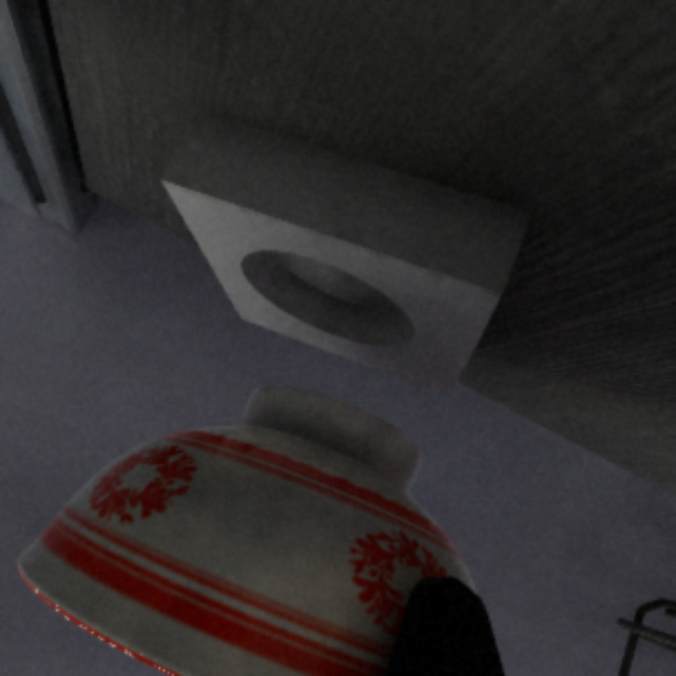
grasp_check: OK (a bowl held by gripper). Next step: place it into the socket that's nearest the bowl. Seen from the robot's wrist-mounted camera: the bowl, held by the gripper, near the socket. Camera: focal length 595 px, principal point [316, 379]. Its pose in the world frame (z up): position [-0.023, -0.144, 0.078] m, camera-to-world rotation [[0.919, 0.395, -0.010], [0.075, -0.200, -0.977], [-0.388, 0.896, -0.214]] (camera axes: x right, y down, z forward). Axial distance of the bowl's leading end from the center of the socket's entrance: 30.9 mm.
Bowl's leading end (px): [337, 423]
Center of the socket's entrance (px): [326, 303]
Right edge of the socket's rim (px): [412, 339]
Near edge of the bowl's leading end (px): [351, 402]
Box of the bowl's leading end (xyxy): [255, 382, 423, 459]
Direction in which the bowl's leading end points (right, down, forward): [0.37, -0.89, 0.28]
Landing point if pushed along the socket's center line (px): [378, 323]
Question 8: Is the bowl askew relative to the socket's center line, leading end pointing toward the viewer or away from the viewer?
Away
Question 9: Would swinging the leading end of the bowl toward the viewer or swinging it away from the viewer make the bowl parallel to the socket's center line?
Toward
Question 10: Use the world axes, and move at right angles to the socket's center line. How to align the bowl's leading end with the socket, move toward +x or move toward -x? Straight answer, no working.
-x
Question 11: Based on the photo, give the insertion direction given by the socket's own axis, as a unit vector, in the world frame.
[0.00, 0.00, -1.00]
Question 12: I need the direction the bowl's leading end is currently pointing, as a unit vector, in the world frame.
[-0.02, -0.07, -1.00]
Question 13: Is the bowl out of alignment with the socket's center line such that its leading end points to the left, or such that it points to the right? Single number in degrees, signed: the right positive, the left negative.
-1
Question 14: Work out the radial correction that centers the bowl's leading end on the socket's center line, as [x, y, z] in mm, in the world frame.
[-16.1, -1.4, 0.0]
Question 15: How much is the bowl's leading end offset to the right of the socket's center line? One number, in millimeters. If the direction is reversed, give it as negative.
16
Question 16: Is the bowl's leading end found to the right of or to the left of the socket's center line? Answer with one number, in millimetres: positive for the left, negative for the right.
-16
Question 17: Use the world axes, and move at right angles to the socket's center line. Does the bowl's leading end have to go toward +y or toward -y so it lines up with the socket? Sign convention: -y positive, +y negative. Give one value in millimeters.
1
